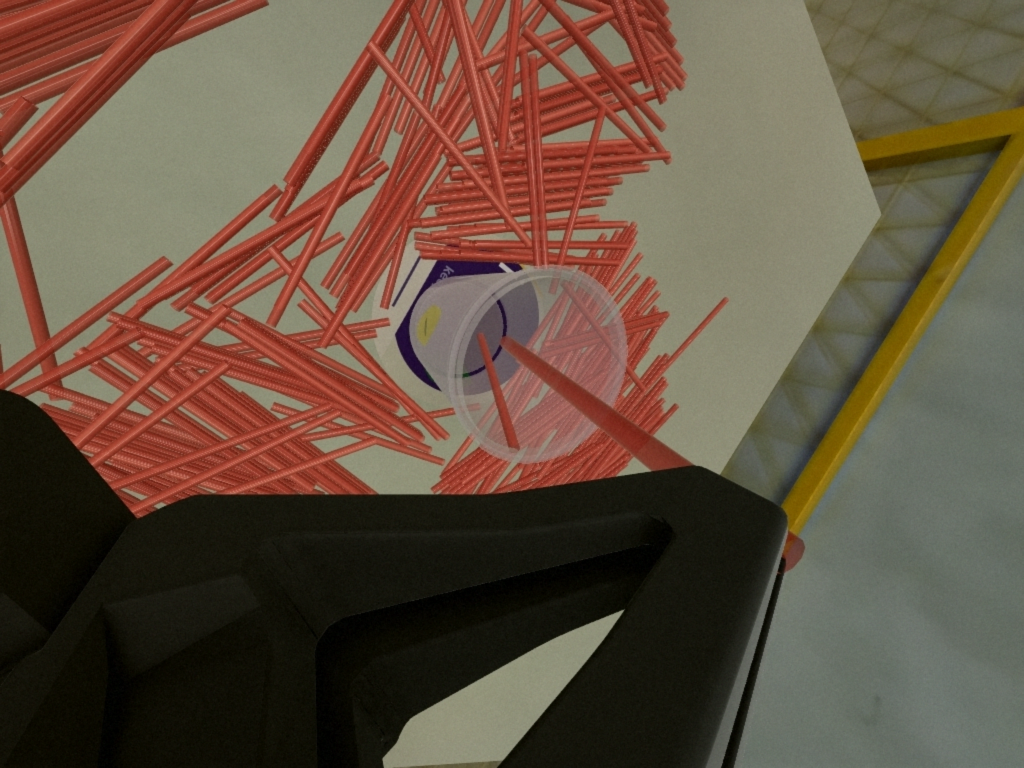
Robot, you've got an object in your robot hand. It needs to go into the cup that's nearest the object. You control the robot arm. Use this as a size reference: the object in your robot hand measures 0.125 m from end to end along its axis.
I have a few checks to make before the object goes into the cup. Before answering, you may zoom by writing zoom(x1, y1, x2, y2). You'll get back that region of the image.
zoom(180, 170, 690, 680)
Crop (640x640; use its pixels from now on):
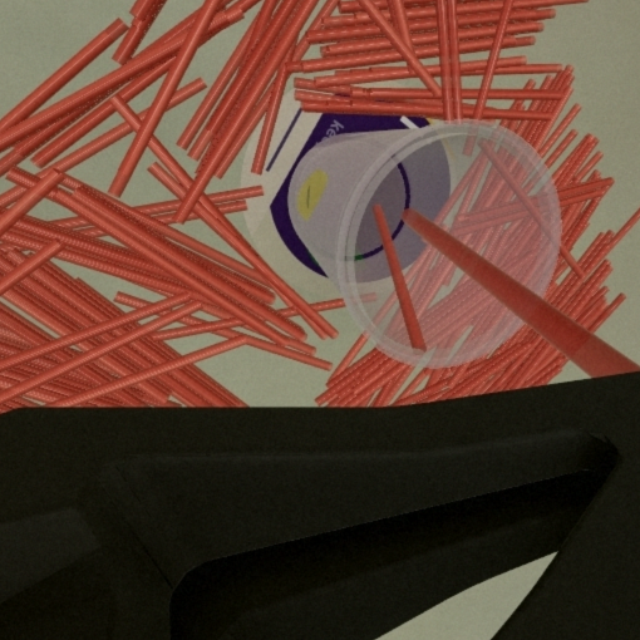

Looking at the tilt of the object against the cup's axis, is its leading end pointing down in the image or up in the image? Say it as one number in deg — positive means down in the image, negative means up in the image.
-5

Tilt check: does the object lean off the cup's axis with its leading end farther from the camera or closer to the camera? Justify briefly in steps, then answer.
Leading end at [409, 216]
50 mm back along its center line: [469, 262]
If it were straight, that would be at [495, 253]
The difference has a component of 18.2 px closer to the camera
At about 3.31 px/mm, that's 18.2 / 3.31 = 5.5 mm
Its rear end leans asin(5.5 / 50) = 6° that way, so its leading end points farther from the camera
Final answer: Farther

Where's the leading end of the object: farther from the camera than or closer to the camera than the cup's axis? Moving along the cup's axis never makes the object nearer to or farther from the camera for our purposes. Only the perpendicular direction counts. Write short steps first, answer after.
Leading end at [409, 216], cup at [463, 252]
Gap along the axis ≈ 2.6 mm
Pushed straight in, it lands at [406, 214]
Its miss has a component of 67.7 px closer to the camera
Scale that way ≈ 2.44 px/mm
Offset = 67.7 / 2.44 = 27.7 mm
Final answer: Closer
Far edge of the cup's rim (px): [540, 287]
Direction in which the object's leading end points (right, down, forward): [-0.30, -0.32, 0.90]
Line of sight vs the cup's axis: 35°
